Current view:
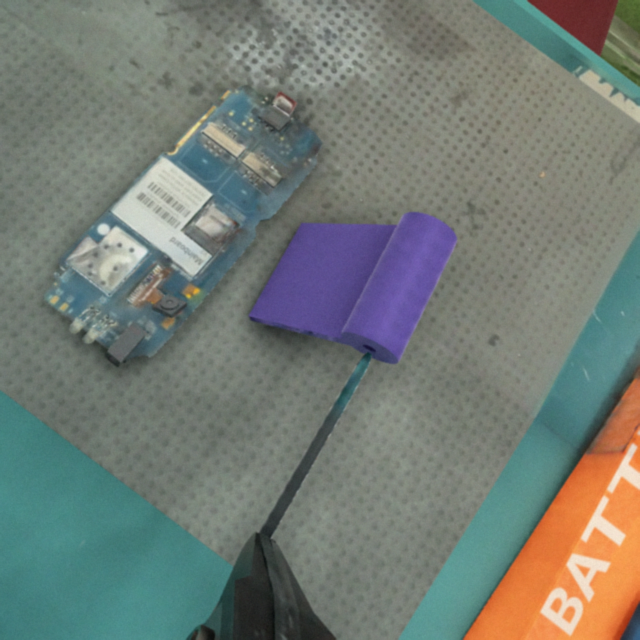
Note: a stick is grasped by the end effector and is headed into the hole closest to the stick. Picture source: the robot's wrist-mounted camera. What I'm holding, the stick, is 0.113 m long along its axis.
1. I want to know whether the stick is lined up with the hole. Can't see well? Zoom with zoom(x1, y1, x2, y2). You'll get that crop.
zoom(290, 310, 420, 440)
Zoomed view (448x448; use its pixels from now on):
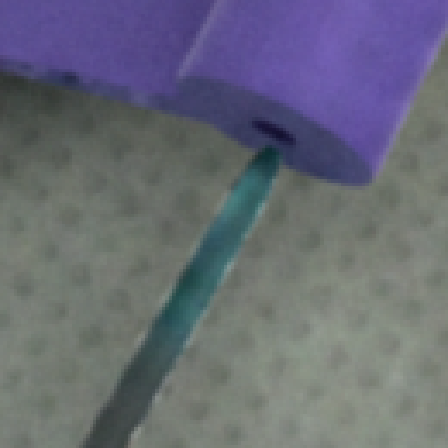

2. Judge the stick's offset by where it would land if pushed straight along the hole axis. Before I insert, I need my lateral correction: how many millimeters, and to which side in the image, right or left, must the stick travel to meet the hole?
0.7 mm, left

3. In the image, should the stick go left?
Yes

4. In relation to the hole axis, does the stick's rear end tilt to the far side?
No

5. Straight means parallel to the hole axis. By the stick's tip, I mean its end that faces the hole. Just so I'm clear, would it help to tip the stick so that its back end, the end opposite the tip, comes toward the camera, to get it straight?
No

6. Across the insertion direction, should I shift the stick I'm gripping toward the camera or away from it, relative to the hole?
I should shift it toward the camera.

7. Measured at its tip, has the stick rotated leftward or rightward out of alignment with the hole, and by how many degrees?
Rightward, 3.1°

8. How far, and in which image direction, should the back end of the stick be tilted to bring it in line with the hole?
3.1° to the right
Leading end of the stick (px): (273, 150)
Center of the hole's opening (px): (273, 131)
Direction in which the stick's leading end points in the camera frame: [0.50, -0.80, 0.33]

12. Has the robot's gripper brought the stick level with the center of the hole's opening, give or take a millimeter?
Yes
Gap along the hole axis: 0.6 mm
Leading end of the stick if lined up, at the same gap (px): (270, 137)
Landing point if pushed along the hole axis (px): (276, 145)
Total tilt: 5.5°
